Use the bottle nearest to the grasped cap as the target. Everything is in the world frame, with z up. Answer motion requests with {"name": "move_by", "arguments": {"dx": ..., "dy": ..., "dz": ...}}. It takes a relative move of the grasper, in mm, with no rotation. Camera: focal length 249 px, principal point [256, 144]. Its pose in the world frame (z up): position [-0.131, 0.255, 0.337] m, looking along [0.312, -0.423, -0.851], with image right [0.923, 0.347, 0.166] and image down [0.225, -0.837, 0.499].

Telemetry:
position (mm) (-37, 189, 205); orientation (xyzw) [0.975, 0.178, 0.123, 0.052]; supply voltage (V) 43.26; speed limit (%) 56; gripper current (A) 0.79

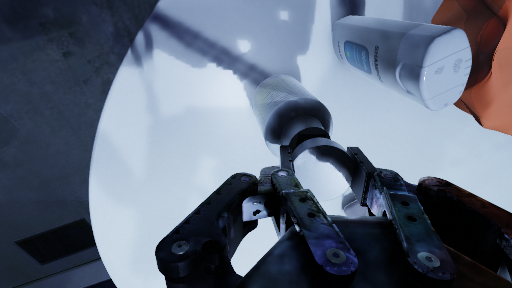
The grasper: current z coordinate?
205 mm
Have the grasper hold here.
{"name": "move_by", "arguments": {"dx": 0, "dy": 0, "dz": 0}}
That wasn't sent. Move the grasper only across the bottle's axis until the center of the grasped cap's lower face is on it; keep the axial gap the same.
{"name": "move_by", "arguments": {"dx": -2, "dy": 3, "dz": 0}}
